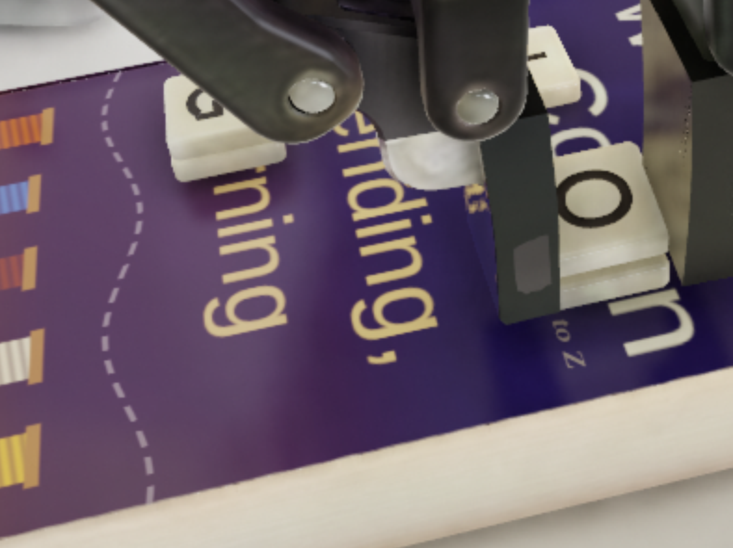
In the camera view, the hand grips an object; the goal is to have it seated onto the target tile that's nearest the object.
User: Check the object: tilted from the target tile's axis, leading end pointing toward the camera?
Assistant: no

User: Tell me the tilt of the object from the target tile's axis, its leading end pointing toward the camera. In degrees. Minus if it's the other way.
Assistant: -9.5

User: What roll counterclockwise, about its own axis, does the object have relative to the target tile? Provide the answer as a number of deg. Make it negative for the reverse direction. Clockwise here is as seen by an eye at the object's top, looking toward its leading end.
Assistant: 0.0

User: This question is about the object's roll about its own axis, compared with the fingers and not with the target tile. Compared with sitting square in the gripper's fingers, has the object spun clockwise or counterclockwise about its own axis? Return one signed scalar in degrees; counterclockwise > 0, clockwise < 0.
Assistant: 0.6

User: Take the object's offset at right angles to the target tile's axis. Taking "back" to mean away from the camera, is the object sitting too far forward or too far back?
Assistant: too far forward

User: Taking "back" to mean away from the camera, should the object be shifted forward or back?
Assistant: back

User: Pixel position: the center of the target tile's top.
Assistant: (593, 236)

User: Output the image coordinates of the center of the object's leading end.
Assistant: (592, 216)

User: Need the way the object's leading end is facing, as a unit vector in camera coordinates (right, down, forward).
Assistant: [0.05, 0.61, 0.79]

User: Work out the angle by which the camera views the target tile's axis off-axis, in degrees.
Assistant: 45.5

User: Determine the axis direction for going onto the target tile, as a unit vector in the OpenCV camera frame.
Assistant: [0.07, 0.73, 0.68]

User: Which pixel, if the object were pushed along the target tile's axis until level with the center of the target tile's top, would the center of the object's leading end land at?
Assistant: (593, 245)

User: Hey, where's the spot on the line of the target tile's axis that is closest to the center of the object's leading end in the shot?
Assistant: (591, 207)
